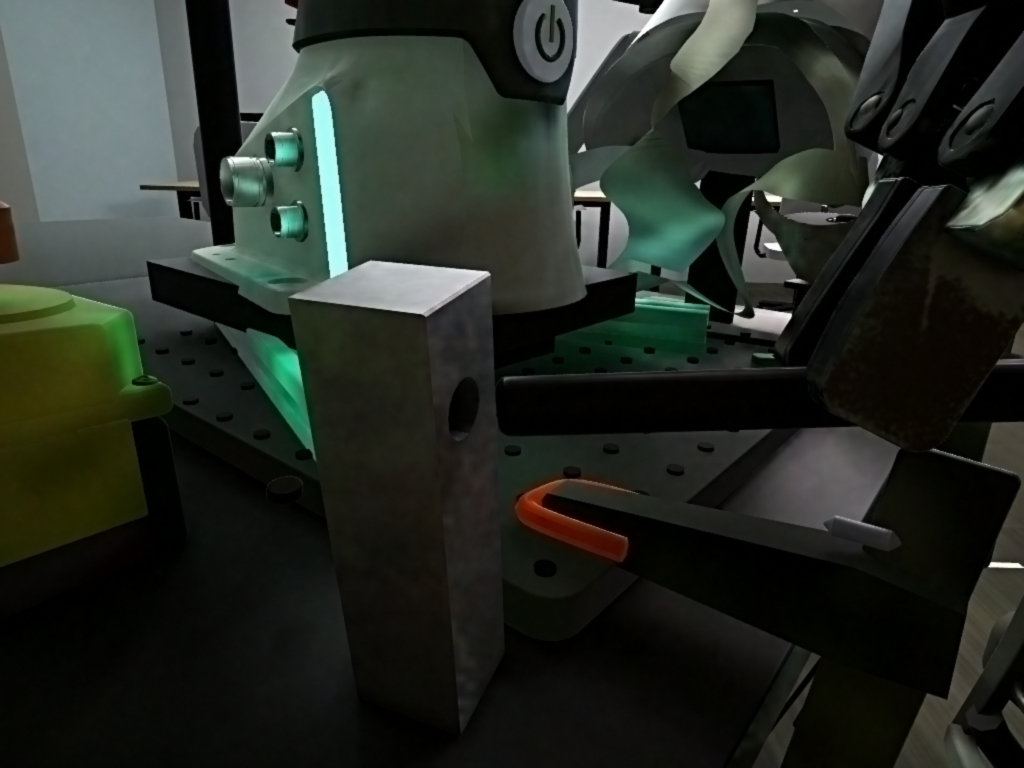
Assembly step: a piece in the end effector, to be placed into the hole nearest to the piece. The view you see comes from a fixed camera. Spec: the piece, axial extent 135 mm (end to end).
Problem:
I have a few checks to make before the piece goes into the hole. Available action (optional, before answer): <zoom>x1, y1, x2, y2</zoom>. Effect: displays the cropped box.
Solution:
<zoom>400, 220, 760, 580</zoom>
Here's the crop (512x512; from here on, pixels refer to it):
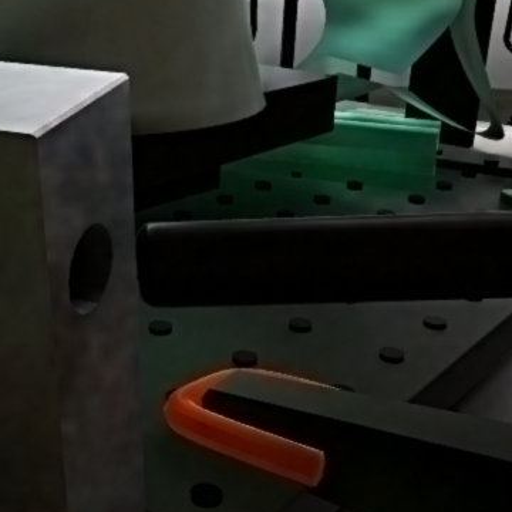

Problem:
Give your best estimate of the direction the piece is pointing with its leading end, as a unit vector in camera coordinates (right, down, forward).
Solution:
[-1.00, 0.04, 0.05]

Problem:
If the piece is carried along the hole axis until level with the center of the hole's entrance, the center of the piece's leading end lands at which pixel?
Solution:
(100, 259)

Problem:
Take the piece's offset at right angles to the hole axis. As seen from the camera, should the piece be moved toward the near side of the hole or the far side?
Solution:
near

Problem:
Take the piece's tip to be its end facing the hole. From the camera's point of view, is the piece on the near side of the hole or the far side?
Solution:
The far side.

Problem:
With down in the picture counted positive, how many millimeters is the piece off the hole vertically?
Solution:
-1.3 mm

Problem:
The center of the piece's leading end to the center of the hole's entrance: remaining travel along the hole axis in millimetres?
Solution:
5.1 mm

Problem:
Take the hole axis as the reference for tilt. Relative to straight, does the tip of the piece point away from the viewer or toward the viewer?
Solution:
toward

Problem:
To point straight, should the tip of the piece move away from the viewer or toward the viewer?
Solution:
away

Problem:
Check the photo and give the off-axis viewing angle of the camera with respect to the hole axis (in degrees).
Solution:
65.4°

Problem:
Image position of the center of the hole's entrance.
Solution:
(91, 268)

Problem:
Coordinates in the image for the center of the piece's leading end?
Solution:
(137, 265)

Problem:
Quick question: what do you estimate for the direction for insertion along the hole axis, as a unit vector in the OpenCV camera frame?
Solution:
[-0.92, -0.15, 0.36]

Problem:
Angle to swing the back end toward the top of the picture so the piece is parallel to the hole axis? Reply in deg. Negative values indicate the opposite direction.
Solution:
-11.9
